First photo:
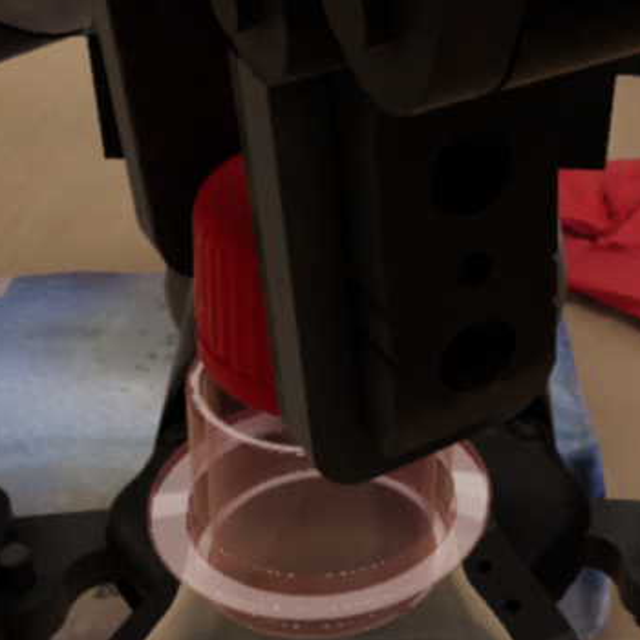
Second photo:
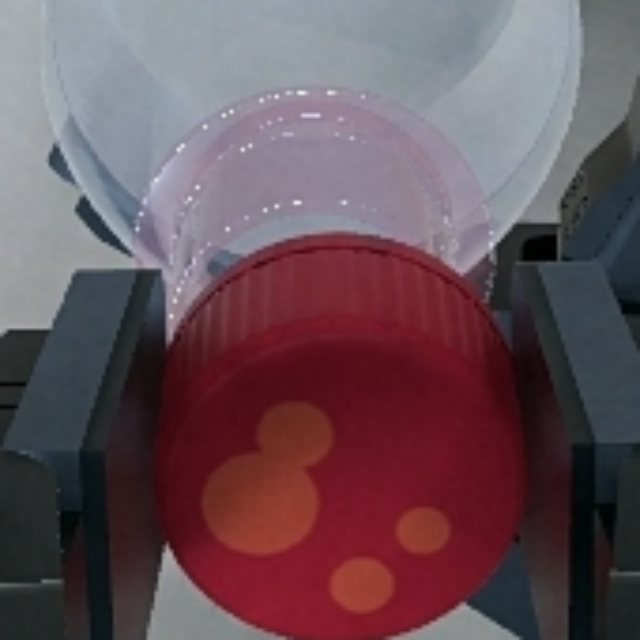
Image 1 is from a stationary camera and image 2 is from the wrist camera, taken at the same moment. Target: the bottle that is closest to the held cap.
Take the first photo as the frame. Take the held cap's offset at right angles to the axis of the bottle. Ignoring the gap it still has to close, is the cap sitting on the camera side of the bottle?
No
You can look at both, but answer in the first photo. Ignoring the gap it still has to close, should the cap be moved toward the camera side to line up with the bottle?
Yes
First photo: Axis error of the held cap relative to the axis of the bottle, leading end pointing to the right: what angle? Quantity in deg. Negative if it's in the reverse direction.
-1
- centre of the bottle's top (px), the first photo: (324, 371)
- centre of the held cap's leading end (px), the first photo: (358, 334)
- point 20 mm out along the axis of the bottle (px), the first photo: (320, 183)
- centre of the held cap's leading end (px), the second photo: (338, 392)
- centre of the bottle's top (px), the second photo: (314, 335)
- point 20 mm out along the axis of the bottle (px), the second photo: (320, 460)
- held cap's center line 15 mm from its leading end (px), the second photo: (341, 489)
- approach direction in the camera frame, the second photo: [-0.02, -0.34, 0.94]
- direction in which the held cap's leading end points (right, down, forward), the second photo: [0.00, -0.34, 0.94]
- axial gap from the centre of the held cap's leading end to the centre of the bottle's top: 1.9 mm
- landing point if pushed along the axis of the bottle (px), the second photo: (337, 381)
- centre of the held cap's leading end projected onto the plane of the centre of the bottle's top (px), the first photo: (358, 350)
